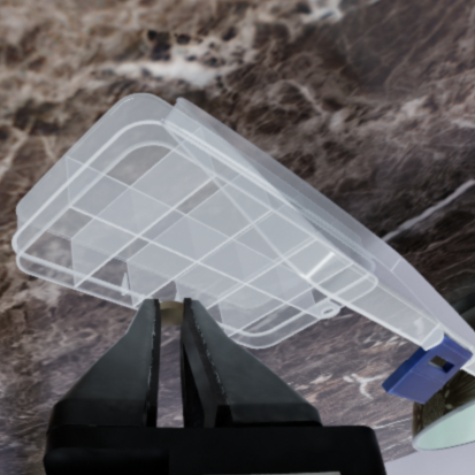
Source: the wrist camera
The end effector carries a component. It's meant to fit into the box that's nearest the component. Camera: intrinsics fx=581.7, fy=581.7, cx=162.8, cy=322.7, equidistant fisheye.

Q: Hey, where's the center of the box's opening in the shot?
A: (189, 295)
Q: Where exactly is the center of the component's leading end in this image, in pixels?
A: (170, 306)
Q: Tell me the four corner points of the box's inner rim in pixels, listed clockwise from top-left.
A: (134, 306), (197, 263), (244, 284), (183, 323)
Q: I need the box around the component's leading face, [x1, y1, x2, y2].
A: [152, 296, 188, 314]
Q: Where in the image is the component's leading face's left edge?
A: (152, 307)
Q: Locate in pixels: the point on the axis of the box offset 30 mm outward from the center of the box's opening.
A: (206, 374)
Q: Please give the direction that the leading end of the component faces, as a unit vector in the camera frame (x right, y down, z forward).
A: [-0.01, -0.88, 0.48]
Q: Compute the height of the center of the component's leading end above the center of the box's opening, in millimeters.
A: 4.8 mm
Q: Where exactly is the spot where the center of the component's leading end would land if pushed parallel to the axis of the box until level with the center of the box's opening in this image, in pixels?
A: (168, 294)
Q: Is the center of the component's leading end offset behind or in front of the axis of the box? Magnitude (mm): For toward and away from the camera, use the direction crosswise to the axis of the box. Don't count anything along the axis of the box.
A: In front, 3.9 mm
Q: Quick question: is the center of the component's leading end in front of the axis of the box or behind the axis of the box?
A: In front
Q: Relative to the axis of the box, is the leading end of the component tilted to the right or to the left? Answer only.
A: Right
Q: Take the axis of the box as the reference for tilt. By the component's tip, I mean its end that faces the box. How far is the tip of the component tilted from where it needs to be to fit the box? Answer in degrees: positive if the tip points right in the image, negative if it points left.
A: +9°
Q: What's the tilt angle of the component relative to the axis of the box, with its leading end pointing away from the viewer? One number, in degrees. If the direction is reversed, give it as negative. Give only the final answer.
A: 1
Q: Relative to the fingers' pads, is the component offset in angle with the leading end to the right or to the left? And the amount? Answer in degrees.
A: 0°
